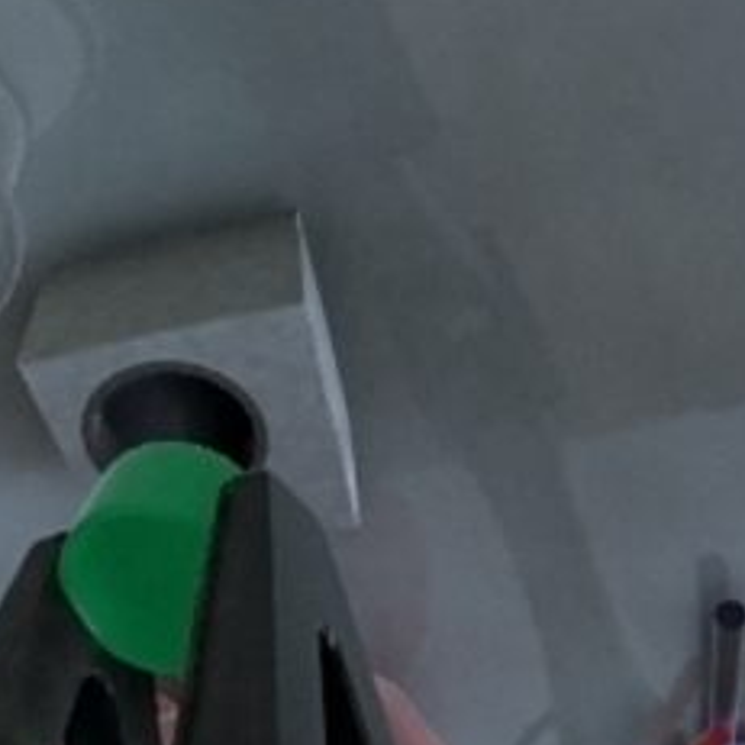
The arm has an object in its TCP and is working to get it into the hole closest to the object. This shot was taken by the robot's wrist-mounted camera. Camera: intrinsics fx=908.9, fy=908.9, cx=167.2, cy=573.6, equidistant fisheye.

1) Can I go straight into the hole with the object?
No. Swing the object's back end 12° to the right and 10° further from the camera, pivoting on its leading end. Shift the object 2 mm to the left and 12 mm further from the camera. Then slide it straight in.
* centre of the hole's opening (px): [174, 439]
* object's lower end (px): [185, 527]
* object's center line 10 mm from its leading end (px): [160, 584]
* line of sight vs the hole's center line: 41°
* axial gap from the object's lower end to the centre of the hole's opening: 28 mm
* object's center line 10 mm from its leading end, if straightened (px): [179, 598]
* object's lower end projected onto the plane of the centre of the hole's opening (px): [198, 374]
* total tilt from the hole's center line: 15°
